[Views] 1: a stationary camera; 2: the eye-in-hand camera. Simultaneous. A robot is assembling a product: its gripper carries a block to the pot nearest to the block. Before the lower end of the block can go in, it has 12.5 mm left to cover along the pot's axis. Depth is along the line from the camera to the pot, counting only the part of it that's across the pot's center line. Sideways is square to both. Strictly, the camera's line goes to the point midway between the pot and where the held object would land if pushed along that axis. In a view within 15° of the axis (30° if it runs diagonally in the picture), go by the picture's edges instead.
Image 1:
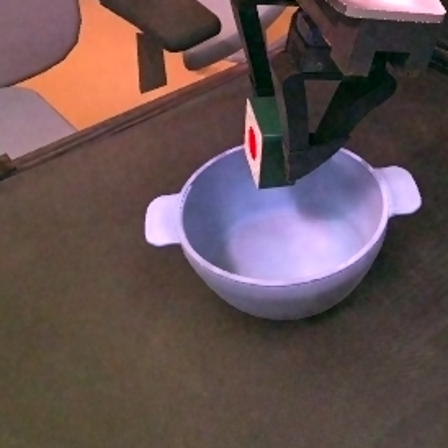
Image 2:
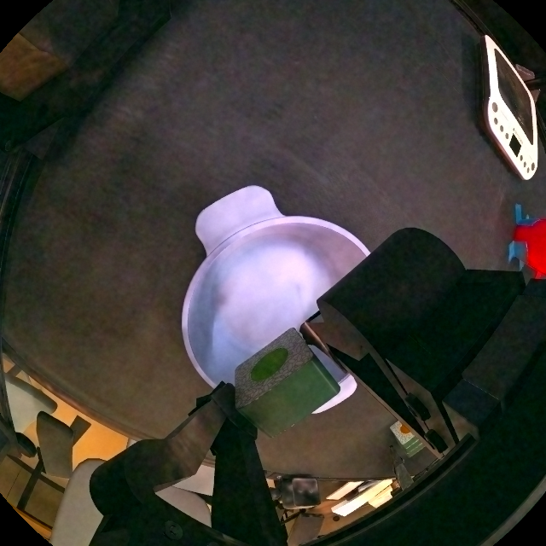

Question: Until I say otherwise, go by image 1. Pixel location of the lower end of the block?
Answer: (268, 168)
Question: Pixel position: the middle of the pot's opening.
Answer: (280, 202)
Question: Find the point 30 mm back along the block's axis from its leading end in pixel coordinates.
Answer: (272, 125)
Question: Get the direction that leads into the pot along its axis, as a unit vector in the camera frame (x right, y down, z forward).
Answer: [0.06, 0.73, 0.68]
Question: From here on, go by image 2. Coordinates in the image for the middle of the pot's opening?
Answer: (293, 330)
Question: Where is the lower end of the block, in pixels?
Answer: (275, 361)
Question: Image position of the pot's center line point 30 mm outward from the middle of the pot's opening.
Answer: (310, 360)
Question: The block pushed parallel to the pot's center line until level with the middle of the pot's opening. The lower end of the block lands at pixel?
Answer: (271, 349)
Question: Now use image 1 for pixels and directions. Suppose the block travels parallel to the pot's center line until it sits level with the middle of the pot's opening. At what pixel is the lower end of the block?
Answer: (270, 184)
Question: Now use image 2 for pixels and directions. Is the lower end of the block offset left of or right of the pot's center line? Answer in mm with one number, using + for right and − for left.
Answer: -15.6
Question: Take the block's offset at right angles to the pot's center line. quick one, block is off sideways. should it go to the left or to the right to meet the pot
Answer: to the right
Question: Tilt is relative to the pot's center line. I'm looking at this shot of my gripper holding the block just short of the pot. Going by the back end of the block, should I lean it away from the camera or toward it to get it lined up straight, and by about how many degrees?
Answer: Away from the camera, 9.2°
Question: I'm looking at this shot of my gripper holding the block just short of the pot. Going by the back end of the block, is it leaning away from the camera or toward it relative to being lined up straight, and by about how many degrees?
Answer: Toward the camera, 9.2°
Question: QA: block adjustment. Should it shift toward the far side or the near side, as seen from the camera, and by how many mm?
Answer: Near side, 6.0 mm
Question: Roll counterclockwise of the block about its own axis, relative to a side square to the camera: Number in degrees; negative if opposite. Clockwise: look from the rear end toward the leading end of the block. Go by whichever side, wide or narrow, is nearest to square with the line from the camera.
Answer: 18.7
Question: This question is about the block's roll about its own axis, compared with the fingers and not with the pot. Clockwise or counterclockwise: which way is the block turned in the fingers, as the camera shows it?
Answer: clockwise
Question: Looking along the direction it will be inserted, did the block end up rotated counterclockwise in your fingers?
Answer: No
